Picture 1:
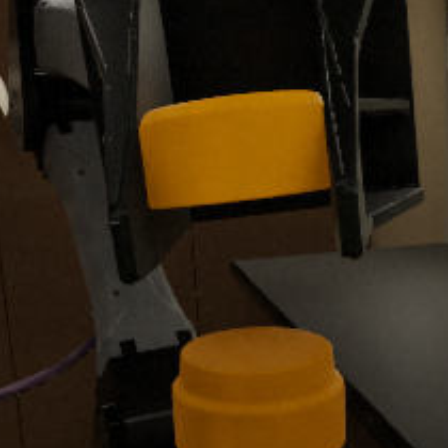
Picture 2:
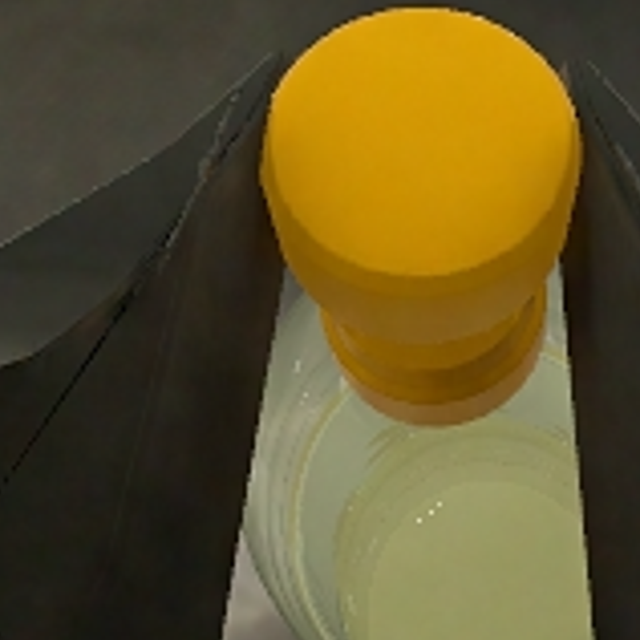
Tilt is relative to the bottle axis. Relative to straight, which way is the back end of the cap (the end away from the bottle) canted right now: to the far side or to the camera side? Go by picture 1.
Far side
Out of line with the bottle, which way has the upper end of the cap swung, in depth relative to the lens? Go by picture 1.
Away from the lens
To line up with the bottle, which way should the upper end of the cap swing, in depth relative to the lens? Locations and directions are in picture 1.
Toward the lens
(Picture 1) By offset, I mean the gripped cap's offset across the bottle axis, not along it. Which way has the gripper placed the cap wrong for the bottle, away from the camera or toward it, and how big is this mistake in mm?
Away from the camera, 3.3 mm.
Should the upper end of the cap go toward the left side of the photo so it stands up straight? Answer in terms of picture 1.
No
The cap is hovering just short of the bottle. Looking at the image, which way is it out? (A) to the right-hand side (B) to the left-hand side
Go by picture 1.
B
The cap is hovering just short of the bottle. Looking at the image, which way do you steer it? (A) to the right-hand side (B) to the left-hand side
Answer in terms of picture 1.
A
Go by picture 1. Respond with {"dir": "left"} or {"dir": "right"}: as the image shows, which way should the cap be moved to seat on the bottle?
{"dir": "right"}
